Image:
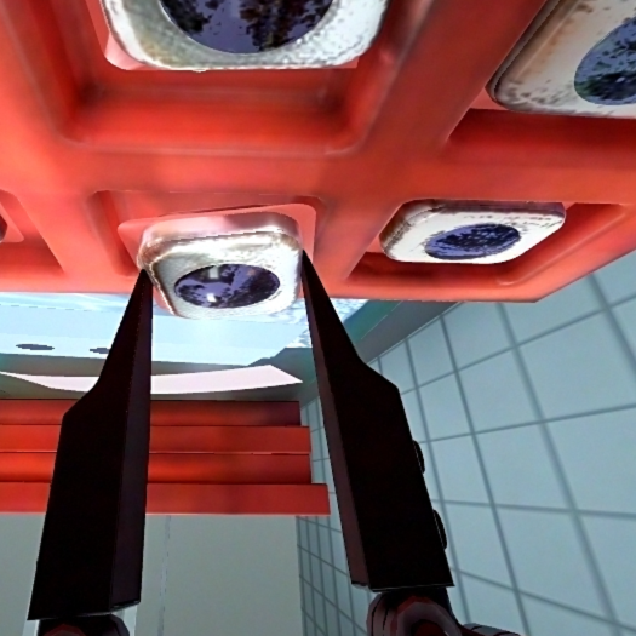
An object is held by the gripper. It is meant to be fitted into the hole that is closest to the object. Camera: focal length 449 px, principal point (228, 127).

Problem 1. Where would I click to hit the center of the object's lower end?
(225, 251)

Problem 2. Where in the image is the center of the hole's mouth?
(207, 245)

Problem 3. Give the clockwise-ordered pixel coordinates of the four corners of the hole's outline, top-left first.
(83, 189), (332, 197), (292, 283), (118, 278)

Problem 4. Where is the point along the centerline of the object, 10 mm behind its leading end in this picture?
(227, 288)

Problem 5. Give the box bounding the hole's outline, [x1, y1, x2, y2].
[83, 189, 332, 283]

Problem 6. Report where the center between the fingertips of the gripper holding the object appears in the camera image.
(224, 258)

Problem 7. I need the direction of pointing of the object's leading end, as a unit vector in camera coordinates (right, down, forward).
[-0.05, -0.73, 0.68]

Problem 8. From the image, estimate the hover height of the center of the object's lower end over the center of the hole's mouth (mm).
6 mm

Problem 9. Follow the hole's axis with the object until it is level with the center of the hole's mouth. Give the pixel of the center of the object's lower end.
(225, 231)

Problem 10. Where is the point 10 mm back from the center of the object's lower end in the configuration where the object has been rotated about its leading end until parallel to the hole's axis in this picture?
(224, 289)

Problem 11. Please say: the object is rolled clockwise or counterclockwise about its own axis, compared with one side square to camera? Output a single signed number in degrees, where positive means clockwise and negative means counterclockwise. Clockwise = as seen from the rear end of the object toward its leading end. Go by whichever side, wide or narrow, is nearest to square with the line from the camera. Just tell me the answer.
-5

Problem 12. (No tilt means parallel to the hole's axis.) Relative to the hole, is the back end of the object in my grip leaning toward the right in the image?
Yes

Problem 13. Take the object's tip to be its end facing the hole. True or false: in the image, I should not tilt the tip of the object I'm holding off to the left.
True

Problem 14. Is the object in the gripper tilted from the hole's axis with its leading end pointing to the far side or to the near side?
Far side

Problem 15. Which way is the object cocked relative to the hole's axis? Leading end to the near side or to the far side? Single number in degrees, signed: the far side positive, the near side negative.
5

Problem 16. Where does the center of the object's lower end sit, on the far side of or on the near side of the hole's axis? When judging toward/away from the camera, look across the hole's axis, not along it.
Near side

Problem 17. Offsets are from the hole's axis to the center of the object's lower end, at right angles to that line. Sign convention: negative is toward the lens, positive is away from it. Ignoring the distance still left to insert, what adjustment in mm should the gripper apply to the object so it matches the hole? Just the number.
9

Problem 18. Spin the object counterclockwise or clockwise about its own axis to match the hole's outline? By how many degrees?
Clockwise, 9 degrees

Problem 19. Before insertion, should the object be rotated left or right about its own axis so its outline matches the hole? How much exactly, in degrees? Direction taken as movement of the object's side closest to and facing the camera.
Right, 9 degrees

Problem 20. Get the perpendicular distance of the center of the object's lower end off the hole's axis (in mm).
10 mm
